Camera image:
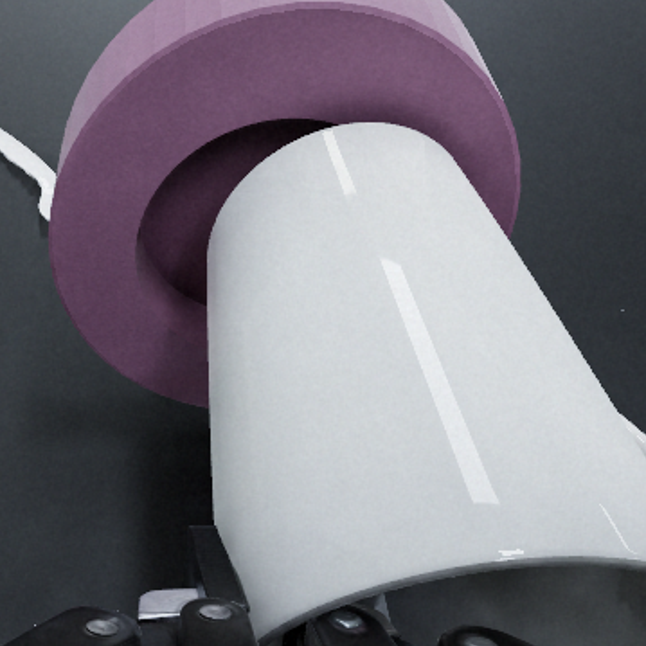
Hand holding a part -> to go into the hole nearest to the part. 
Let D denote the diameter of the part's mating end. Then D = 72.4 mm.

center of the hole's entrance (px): (270, 254)
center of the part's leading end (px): (331, 241)
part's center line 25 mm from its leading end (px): (348, 301)
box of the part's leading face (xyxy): [207, 119, 464, 334]
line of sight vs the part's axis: 40°
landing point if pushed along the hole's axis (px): (330, 234)
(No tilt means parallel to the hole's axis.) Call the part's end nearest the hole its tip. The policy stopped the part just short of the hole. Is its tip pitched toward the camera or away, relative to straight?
Its tip is pitched toward the camera.
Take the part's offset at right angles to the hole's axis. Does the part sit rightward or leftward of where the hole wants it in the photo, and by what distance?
Rightward, 16.7 mm
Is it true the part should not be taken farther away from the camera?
No
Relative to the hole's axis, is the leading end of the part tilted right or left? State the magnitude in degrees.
left, 3°
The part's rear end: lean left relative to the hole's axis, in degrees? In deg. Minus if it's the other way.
-3
